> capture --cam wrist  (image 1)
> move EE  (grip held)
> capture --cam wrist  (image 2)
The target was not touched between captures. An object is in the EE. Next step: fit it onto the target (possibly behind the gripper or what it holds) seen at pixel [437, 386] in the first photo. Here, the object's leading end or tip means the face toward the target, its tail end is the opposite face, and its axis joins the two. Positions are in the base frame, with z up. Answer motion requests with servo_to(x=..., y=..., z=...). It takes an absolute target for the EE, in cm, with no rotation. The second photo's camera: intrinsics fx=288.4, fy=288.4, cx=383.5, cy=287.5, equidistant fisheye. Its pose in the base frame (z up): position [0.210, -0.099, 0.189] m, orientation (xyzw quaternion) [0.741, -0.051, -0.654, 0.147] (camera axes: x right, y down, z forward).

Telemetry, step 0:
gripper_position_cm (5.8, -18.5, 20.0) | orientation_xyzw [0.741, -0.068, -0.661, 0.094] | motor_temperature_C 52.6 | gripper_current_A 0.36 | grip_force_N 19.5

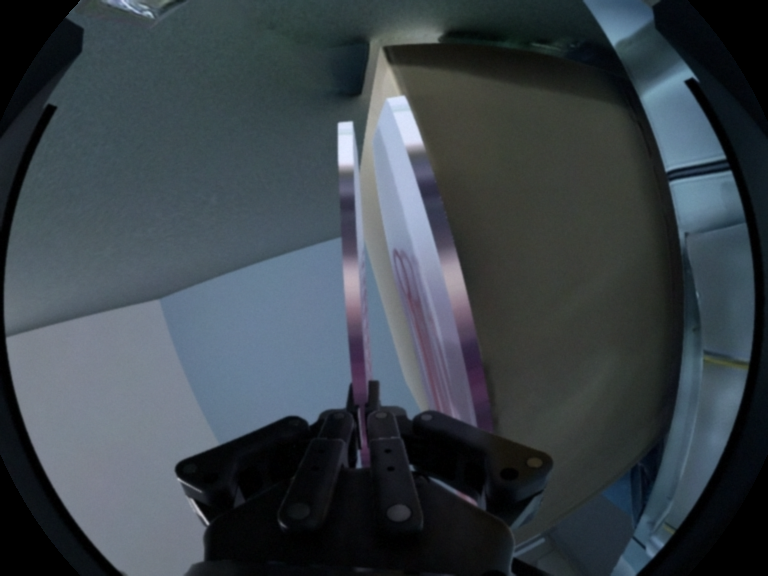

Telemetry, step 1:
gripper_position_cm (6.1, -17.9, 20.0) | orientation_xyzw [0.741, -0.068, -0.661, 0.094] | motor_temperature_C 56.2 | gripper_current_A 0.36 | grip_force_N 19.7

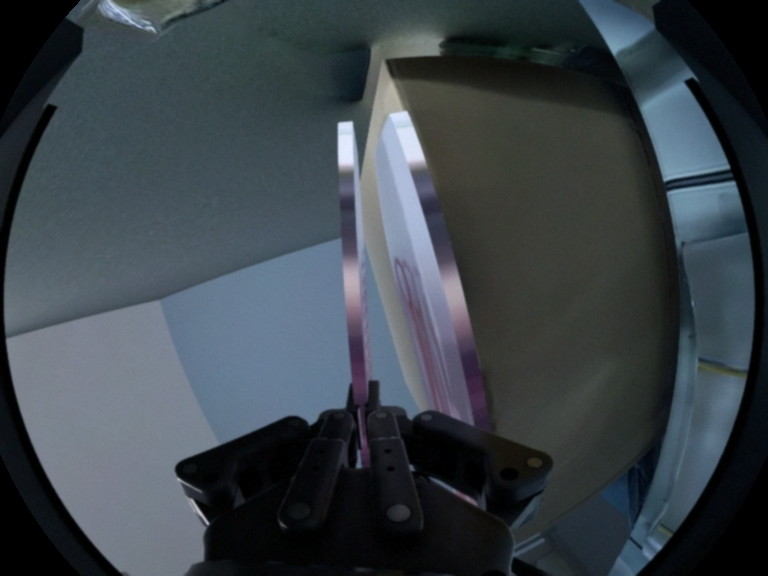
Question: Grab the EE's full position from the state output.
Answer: (6.1, -17.9, 20.0)
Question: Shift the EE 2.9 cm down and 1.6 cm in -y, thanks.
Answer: servo_to(x=6.1, y=-19.5, z=17.1)
